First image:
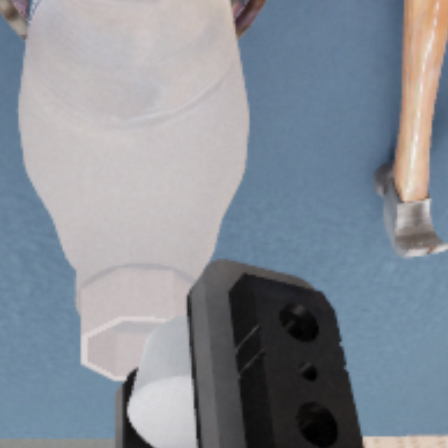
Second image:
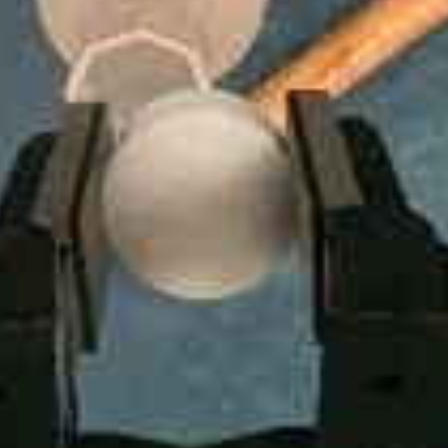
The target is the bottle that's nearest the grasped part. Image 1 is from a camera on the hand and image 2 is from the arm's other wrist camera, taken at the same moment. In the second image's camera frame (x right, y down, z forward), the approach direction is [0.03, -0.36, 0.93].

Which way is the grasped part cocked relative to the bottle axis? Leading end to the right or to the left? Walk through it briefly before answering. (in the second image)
Leading end at (201,178)
10 mm back along its center line: (200,197)
If it were straight, that would be at (202,212)
The difference has a component of 2.4 px to the left
At about 6.43 px/mm, that's 2.4 / 6.43 = 0.4 mm
Its tail end leans asin(0.4 / 10) = 2° that way, so its leading end points to the right
Final answer: Right
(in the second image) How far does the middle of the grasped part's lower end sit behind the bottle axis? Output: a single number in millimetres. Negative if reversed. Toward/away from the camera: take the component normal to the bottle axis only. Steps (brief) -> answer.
The second image: leading end at (201,178), bottle at (139,97)
The first image: leading end at (225,366), bottle at (142,351)
Let g be the gap along the axis, d the offset away from the second image's camera, and s the offset to the right in the second image
s ≈ 10.8 mm
In the second image it looks 12.2 mm out along the axis: 0.45 g + 0.89 d - 0.07 s = 12.2
In the first image it looks 3.2 mm out along the axis: 0.85 g + 0.24 d - 0.46 s = 3.2
Solving: g = 6.4 mm, d = 11.3 mm
Final answer: +11.3
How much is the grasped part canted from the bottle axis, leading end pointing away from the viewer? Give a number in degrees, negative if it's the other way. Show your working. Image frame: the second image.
Leading end at (201,178)
10 mm back along its center line: (200,197)
If it were straight, that would be at (202,212)
The difference has a component of 14.0 px toward the viewer
At about 5.5 px/mm, that's 14.0 / 5.5 = 2.5 mm
Its tail end leans asin(2.5 / 10) = 14° that way, so its leading end points away from the viewer
Final answer: +14
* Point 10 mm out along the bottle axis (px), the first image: (144,397)
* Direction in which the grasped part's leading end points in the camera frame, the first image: [0.14, -0.80, 0.58]
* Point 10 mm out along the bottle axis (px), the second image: (136,126)
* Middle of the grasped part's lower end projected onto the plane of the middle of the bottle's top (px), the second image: (200,158)
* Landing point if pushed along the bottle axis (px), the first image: (222,337)
